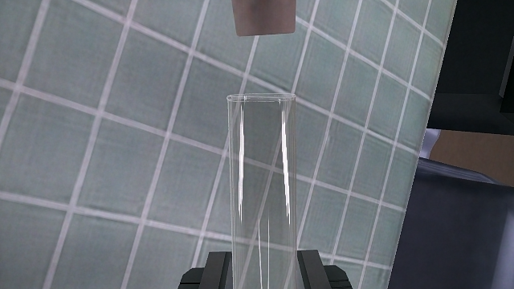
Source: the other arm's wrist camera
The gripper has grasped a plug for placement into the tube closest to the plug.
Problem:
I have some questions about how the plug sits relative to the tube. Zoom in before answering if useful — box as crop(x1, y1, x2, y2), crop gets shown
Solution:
crop(200, 0, 330, 130)
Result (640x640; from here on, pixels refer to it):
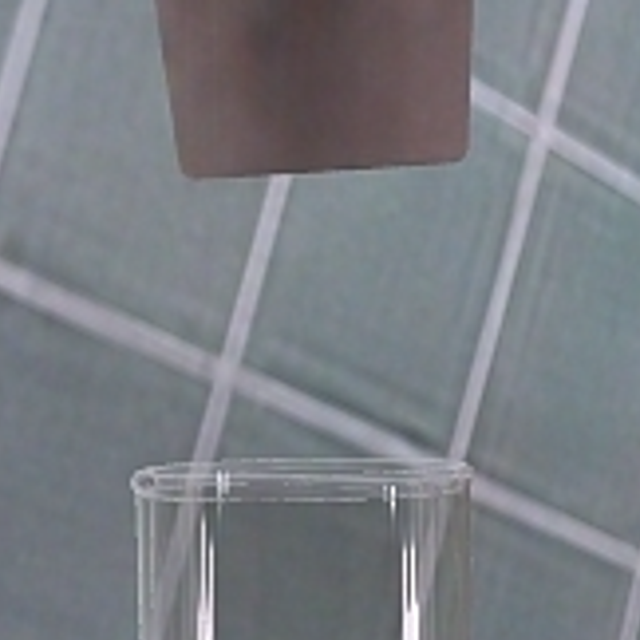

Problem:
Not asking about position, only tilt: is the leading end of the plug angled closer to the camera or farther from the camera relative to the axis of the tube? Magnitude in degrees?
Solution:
4° farther

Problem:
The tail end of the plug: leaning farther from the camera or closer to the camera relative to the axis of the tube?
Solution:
closer

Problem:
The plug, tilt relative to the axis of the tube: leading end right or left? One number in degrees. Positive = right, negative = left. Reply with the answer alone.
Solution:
+2

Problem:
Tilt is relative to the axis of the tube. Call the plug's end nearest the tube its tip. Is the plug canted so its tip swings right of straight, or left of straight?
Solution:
Right

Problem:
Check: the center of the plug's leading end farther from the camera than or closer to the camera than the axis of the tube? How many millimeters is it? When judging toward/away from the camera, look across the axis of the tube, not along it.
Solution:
Unclear from this view: probably between 14.0 mm closer and 4.0 mm farther. A closer look or another angle would help.

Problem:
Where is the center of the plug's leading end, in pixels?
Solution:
[324, 171]

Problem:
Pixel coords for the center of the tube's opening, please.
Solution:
[302, 468]

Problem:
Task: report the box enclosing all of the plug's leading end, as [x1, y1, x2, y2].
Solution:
[179, 162, 470, 181]

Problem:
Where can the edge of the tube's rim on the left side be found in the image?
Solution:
[154, 471]

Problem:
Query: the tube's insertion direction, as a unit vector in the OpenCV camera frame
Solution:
[0.02, 0.99, 0.15]

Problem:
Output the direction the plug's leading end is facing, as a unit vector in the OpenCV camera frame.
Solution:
[0.06, 0.97, 0.22]

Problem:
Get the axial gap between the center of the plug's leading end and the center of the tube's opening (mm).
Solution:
16.1

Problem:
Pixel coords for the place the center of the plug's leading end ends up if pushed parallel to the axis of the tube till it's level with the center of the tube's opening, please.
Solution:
[329, 473]

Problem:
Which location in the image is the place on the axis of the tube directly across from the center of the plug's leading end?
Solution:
[297, 179]

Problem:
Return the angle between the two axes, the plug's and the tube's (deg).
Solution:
5
